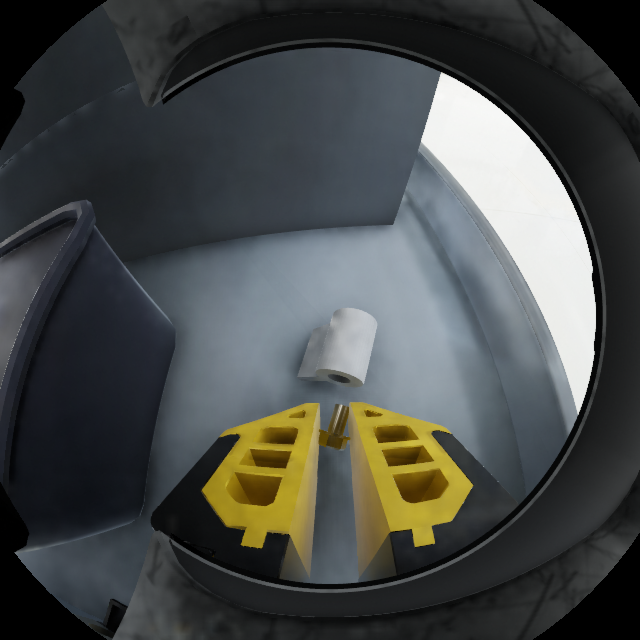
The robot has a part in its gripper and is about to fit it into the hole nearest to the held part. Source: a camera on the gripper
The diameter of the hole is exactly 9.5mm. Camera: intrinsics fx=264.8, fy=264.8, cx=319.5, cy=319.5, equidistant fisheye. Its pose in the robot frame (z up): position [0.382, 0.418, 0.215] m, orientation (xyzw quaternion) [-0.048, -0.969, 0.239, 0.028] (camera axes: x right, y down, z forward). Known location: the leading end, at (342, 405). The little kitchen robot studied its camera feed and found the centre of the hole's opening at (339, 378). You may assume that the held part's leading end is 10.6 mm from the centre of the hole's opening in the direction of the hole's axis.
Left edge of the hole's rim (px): (327, 375)
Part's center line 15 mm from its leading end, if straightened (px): (332, 443)
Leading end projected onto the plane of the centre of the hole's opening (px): (349, 380)
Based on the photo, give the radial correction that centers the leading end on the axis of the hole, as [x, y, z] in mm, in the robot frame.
[3.9, -1.6, -2.1]
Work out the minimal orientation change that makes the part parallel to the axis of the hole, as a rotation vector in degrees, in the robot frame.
[5, -2, 0]
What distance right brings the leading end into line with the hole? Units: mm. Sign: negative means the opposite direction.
-4.3
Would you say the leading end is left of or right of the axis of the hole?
Right
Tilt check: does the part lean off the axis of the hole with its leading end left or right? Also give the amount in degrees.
Right, 0.1°
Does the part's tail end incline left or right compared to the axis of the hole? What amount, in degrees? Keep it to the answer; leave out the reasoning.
Left, 0.1°
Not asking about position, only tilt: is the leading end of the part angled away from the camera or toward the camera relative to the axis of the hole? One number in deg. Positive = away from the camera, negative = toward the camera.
-5.2
